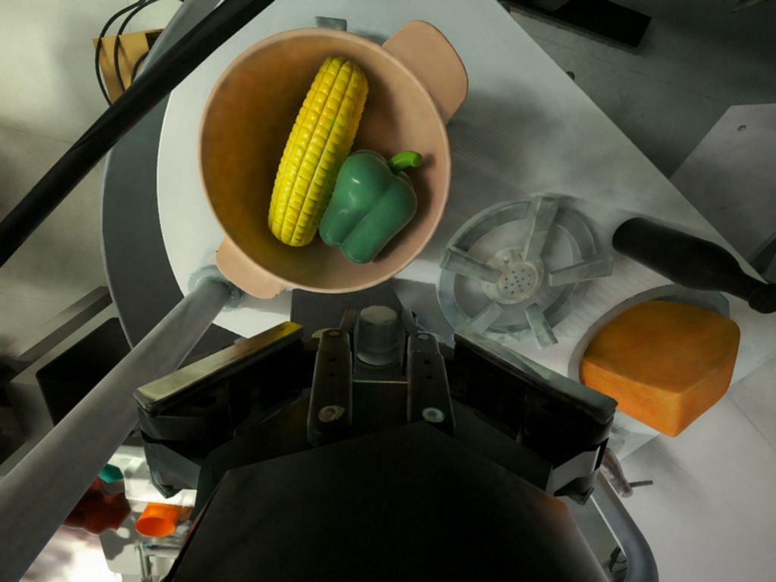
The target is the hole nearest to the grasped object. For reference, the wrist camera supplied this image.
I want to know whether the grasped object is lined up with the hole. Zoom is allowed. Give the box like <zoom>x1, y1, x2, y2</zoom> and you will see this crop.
<zoom>310, 290, 430, 410</zoom>
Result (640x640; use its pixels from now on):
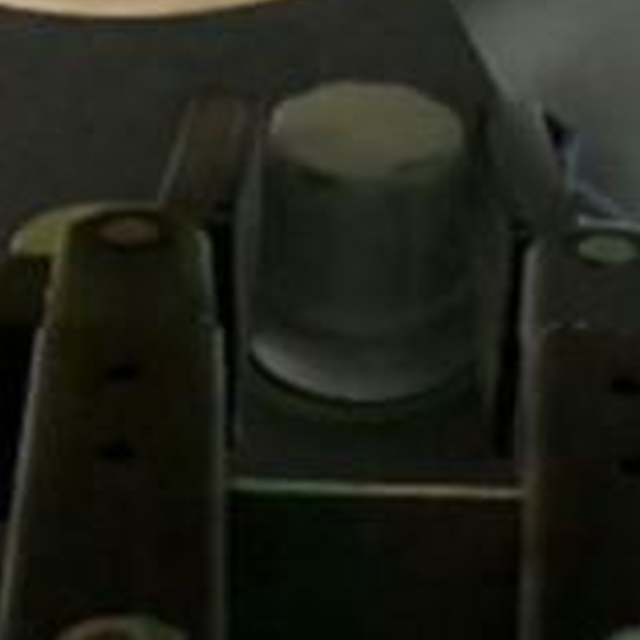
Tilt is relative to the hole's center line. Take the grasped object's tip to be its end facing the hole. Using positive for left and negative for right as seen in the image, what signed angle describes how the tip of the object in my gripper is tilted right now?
3°
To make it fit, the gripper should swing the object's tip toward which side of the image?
Right
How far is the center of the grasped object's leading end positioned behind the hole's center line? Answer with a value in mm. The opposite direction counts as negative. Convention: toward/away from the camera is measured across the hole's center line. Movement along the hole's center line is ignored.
-4.6
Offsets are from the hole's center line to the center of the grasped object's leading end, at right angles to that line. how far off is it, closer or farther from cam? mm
closer, 4.6 mm
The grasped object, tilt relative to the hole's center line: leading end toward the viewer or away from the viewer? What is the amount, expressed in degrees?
Toward, 1°
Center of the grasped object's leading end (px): (363, 325)
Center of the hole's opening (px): (363, 315)
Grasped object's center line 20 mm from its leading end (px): (364, 162)
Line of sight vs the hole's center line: 51°
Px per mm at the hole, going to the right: 9.4
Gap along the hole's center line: 2.4 mm
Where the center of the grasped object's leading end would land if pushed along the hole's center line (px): (364, 343)
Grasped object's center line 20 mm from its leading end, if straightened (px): (353, 164)
